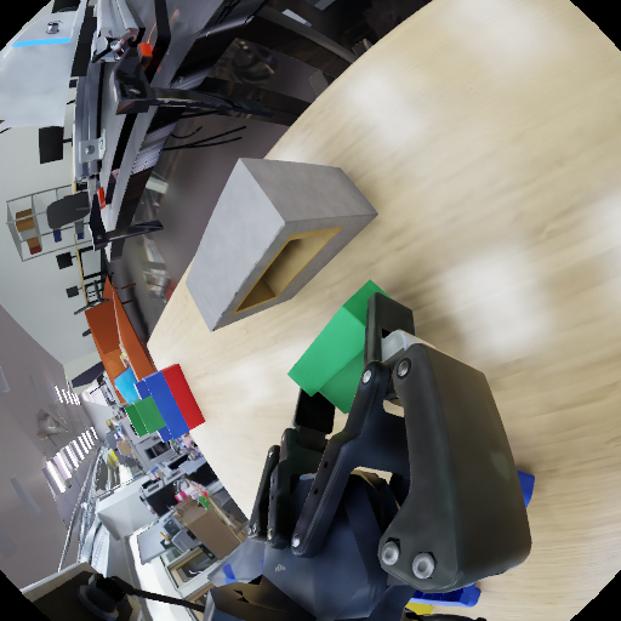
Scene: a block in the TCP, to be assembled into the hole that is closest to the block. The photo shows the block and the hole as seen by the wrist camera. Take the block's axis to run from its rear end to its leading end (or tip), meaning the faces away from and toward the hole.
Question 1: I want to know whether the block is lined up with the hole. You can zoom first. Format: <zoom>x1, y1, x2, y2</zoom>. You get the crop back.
<zoom>170, 130, 450, 410</zoom>
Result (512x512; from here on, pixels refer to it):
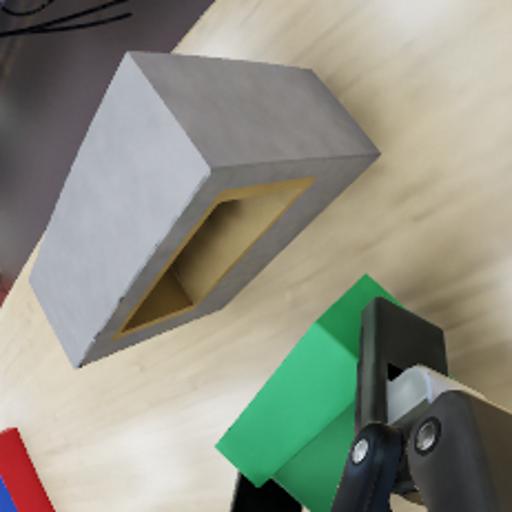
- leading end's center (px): (284, 366)
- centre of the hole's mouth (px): (204, 264)
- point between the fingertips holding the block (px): (331, 381)
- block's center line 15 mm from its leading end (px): (324, 402)
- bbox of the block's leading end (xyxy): [212, 271, 366, 447]
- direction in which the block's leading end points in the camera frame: [-0.73, -0.66, 0.14]
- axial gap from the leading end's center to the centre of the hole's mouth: 37 mm
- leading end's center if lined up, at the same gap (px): (273, 373)
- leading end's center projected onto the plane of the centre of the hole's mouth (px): (215, 259)
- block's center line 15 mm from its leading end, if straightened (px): (313, 411)
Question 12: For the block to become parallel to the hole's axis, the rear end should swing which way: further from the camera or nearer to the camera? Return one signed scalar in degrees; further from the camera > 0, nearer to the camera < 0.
1
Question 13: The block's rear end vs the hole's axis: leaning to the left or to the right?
right
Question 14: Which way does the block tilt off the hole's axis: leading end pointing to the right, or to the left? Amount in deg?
15 degrees left
